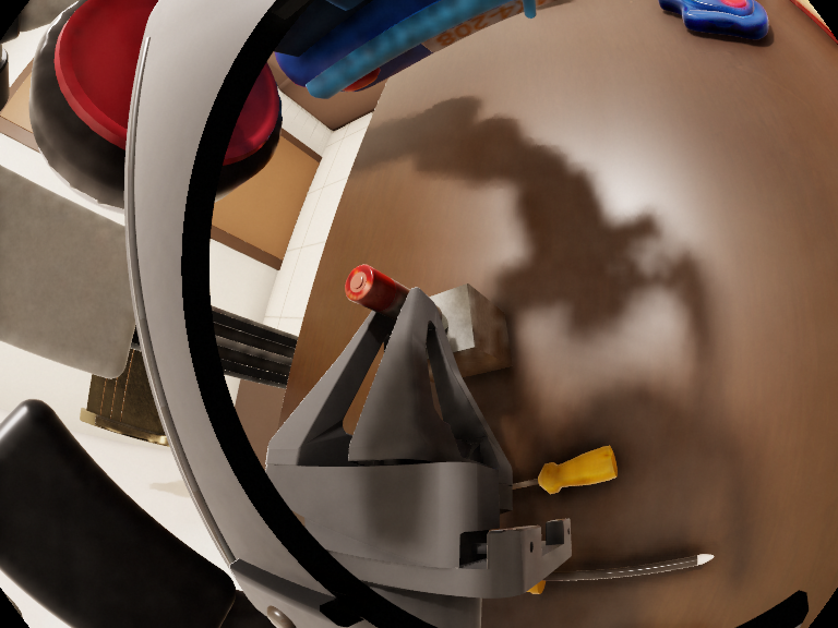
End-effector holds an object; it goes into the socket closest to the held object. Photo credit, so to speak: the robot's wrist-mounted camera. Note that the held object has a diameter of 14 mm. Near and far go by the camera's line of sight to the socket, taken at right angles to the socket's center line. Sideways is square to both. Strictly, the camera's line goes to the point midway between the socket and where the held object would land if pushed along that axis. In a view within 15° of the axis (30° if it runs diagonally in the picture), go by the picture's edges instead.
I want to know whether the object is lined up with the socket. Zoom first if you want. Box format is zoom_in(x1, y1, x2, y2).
zoom_in(330, 220, 480, 370)
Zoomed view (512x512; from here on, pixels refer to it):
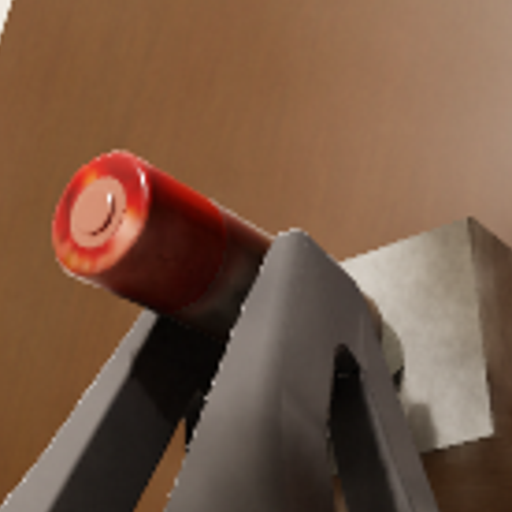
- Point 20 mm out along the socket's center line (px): [262, 330]
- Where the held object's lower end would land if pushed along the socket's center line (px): [362, 350]
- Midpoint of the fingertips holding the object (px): [263, 276]
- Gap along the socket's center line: 5.7 mm
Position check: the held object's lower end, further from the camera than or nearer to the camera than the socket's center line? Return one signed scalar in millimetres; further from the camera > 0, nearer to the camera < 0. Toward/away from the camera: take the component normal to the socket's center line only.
-0.3
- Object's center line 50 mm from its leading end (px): [92, 209]
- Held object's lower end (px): [340, 337]
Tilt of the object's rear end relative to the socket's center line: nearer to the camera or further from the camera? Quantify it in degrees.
Nearer, 4°
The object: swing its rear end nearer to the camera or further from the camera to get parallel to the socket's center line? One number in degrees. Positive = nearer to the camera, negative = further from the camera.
-4
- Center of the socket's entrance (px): [348, 374]
